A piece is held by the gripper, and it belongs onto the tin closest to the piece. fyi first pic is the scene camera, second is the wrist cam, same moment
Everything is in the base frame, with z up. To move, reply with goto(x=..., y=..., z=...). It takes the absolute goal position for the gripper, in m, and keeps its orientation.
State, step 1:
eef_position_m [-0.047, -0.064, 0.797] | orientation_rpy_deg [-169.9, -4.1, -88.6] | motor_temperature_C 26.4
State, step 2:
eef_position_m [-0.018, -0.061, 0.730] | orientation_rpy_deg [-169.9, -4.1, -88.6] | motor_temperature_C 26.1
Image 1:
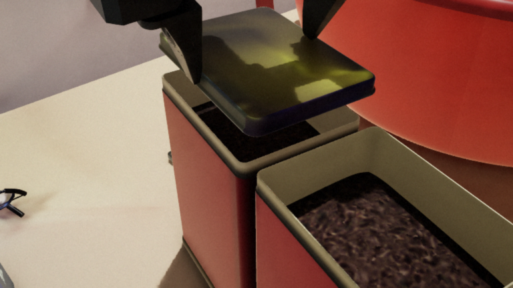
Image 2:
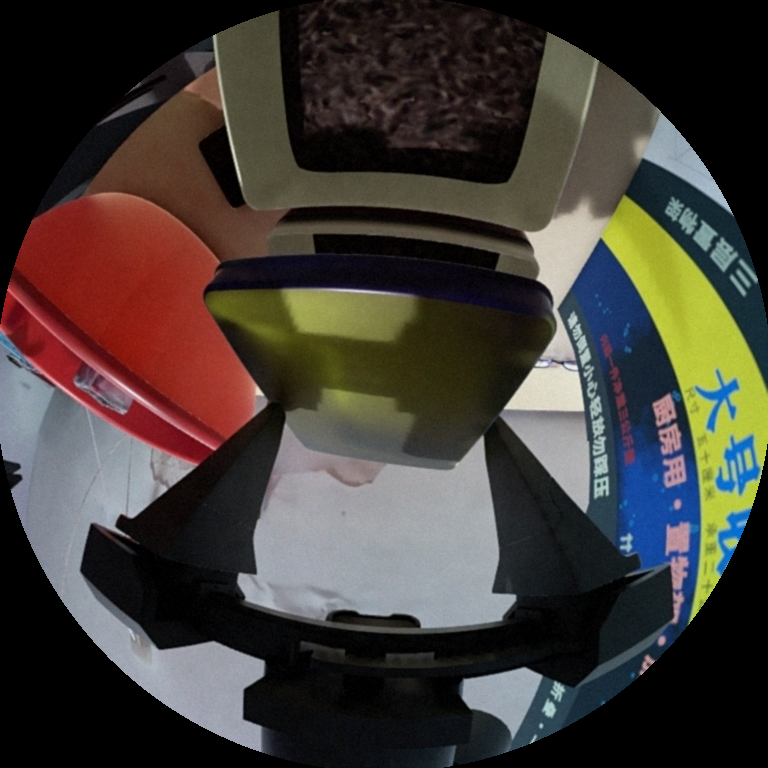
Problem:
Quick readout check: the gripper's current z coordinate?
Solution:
0.730 m

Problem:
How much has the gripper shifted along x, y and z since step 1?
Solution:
[0.029, 0.003, -0.067]

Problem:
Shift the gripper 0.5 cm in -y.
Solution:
goto(x=-0.018, y=-0.066, z=0.730)

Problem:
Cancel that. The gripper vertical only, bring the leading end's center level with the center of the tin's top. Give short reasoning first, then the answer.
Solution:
Now at [-0.018, -0.061, 0.730]
Move by [0.000, 0.000, -0.021]
x: -0.018 + 0.000 = -0.018
y: -0.061 + 0.000 = -0.061
z: 0.730 - 0.021 = 0.709
So: goto(x=-0.018, y=-0.061, z=0.709)
